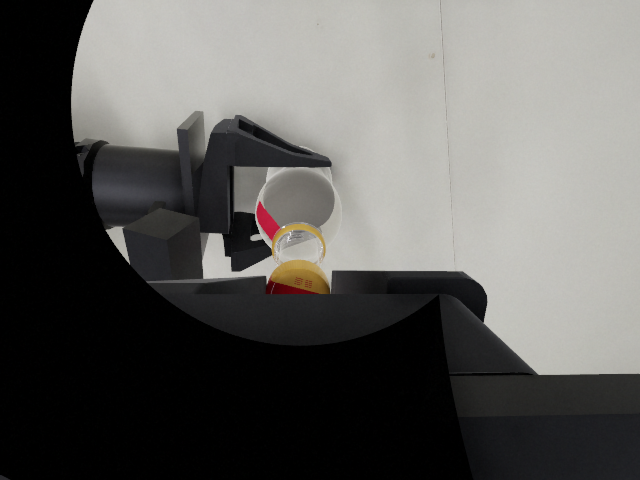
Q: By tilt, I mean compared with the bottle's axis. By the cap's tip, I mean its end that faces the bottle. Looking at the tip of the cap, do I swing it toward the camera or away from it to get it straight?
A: Toward
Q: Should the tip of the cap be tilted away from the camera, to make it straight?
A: No
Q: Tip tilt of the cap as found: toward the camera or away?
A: As found, the tip is tilted 16.8° away from the camera.
